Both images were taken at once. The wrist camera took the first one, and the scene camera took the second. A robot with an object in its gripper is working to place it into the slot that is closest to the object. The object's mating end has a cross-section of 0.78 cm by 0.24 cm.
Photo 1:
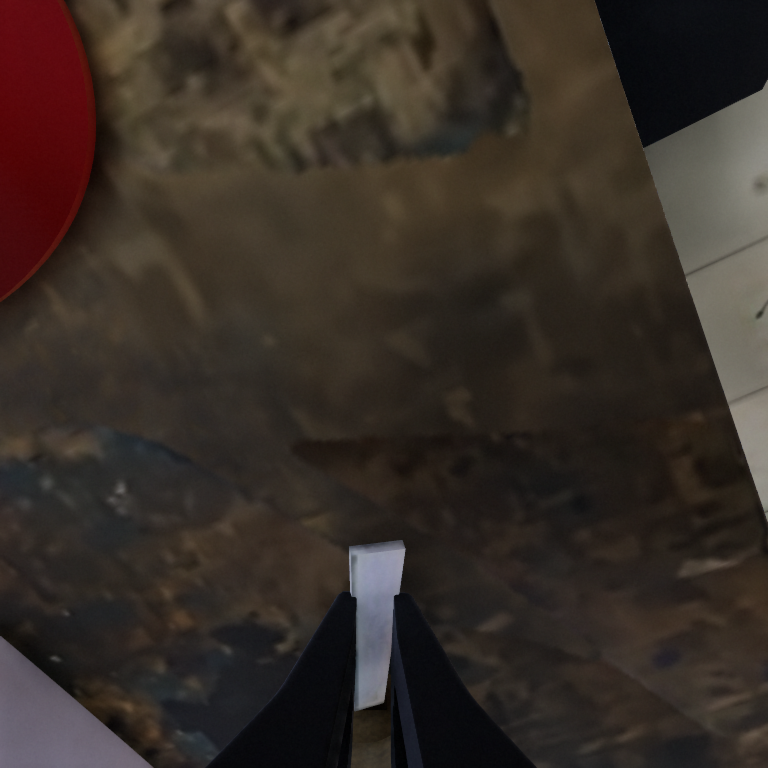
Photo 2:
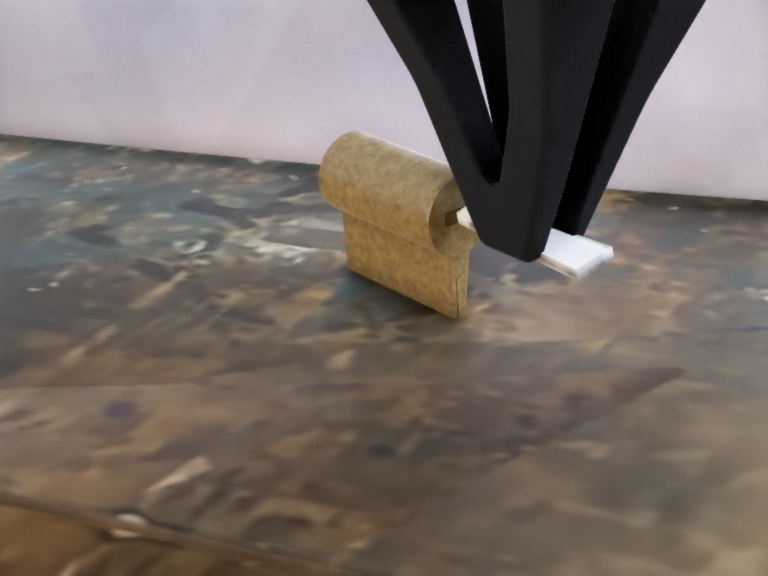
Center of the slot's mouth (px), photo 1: (365, 703)
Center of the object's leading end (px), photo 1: (368, 704)
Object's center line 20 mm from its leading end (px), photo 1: (372, 626)
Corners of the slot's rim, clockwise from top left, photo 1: (344, 696), (387, 696), (387, 710), (343, 710)
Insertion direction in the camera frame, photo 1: [0.01, 0.93, 0.36]
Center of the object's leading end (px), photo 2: (464, 210)
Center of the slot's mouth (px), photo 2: (461, 214)
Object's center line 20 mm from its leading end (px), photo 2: (531, 237)
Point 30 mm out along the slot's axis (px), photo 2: (569, 258)
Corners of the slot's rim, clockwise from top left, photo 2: (444, 212), (477, 202), (477, 216), (444, 227)
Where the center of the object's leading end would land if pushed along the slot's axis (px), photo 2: (459, 207)
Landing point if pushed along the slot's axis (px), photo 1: (368, 710)
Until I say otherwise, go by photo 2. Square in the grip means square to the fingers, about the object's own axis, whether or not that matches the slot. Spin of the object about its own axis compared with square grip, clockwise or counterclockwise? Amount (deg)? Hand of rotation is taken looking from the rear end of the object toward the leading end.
11 degrees counterclockwise
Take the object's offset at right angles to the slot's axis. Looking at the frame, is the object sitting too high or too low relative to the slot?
Too high
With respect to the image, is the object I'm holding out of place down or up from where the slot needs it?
up
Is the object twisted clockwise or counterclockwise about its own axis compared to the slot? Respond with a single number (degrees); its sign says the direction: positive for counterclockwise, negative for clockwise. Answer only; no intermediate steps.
12
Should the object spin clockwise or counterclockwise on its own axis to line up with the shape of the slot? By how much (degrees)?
12 degrees clockwise
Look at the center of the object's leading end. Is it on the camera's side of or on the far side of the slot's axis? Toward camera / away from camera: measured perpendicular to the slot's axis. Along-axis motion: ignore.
Camera's side
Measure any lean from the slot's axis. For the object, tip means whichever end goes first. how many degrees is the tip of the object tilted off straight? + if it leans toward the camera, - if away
-4°
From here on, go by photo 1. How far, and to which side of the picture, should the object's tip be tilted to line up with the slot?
3° to the right
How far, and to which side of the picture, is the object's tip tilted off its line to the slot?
3° to the left
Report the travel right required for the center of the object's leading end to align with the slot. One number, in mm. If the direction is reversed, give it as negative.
0
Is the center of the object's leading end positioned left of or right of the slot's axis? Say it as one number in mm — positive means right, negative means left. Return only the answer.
0
